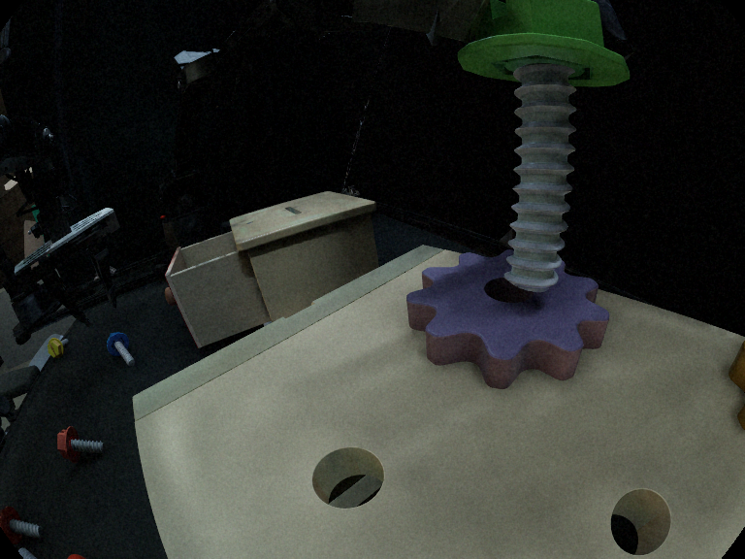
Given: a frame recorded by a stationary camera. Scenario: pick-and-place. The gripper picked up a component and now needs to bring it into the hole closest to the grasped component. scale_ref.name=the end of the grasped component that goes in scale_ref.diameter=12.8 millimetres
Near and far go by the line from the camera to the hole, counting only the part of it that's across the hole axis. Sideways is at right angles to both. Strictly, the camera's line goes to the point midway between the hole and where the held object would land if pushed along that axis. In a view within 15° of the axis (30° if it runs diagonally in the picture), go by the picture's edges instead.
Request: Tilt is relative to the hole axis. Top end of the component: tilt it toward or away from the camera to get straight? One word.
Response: toward
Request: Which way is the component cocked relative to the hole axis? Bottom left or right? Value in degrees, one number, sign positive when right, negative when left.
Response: -4.5
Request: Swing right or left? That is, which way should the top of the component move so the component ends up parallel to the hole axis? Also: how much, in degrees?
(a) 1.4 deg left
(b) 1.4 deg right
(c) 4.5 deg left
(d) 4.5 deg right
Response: c
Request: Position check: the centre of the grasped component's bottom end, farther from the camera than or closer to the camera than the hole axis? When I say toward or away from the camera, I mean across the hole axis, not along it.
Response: closer
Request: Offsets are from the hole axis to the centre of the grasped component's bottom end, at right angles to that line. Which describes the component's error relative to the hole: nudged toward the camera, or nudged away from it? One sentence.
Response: It's nudged toward the camera.
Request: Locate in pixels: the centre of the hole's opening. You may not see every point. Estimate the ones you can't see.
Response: [509, 288]
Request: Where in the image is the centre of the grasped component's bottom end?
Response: [526, 283]
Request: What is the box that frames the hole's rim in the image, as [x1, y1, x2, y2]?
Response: [484, 276, 533, 302]
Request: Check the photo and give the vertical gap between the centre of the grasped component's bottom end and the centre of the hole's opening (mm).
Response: 5.7
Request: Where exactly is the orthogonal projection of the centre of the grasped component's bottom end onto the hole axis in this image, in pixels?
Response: [510, 268]
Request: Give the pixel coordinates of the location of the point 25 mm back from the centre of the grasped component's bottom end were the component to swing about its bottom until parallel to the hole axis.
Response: [531, 172]
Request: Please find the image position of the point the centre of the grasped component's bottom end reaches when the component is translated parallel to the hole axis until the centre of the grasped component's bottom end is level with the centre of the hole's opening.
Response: [524, 304]
